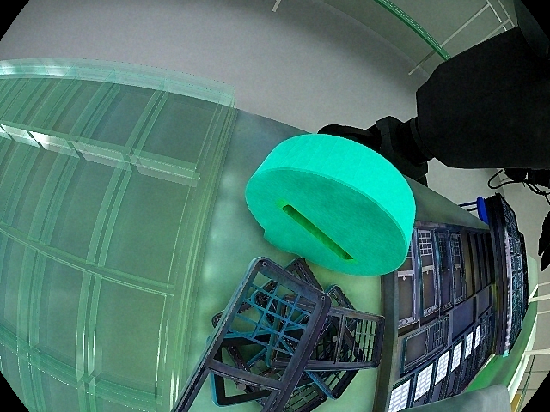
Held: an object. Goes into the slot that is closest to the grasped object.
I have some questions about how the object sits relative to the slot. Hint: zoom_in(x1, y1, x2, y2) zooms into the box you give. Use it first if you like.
zoom_in(70, 72, 410, 412)
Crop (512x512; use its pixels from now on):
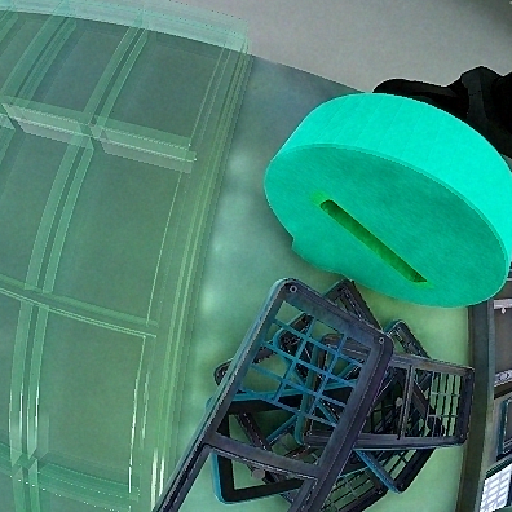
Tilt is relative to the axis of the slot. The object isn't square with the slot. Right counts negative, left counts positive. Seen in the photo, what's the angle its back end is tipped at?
-5°
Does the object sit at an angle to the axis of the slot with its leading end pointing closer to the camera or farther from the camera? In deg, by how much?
1° farther
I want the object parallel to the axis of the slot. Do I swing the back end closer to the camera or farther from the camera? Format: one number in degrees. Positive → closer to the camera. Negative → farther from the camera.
-1
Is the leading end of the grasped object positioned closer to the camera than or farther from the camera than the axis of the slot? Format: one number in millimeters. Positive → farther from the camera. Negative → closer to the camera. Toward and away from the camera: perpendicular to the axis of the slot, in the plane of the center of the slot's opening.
-5.2
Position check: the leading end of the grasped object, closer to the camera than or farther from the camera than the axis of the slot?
Closer
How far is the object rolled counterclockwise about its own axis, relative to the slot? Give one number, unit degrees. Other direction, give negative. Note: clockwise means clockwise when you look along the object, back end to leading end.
-1
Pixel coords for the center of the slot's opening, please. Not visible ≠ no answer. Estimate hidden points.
(376,245)
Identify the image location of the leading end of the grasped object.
(343,309)
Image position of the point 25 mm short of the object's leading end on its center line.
(314,373)
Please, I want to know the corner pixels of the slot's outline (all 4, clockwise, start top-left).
(317,205), (330,198), (428,281), (412,282)
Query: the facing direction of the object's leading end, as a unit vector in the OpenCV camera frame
[0.41, -0.77, 0.48]
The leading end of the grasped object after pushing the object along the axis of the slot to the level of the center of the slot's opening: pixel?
(378,240)
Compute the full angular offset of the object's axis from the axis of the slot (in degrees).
5
